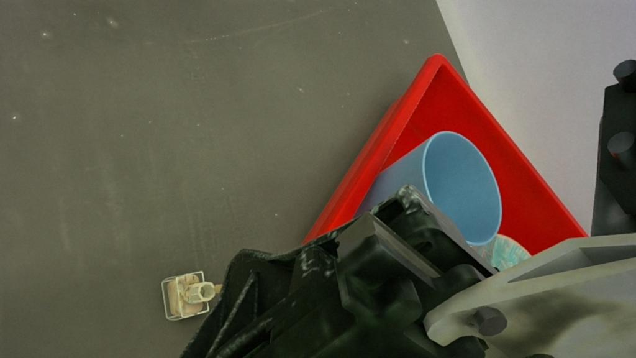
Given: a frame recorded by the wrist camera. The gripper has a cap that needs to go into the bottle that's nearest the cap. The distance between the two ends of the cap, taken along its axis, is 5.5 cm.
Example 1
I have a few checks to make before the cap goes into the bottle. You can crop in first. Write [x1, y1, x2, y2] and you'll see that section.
[160, 230, 260, 330]
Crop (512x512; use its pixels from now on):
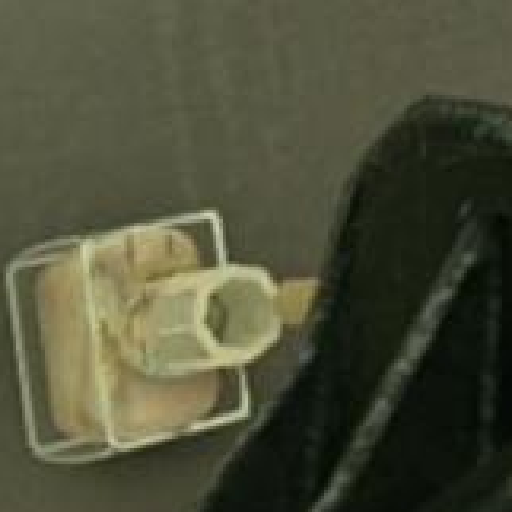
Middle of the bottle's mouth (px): (238, 313)
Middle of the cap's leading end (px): (278, 305)
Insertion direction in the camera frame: [-0.56, 0.29, 0.77]
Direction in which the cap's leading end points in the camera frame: [-0.65, 0.30, 0.70]
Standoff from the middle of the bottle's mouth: 18.4 mm
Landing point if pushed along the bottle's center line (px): (221, 317)
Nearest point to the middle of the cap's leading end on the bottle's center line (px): (296, 301)

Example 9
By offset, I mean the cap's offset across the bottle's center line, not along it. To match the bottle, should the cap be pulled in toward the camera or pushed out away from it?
Pushed out

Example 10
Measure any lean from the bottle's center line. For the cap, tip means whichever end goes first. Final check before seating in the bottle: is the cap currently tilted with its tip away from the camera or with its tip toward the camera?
It is tilted with its tip 7° toward the camera.
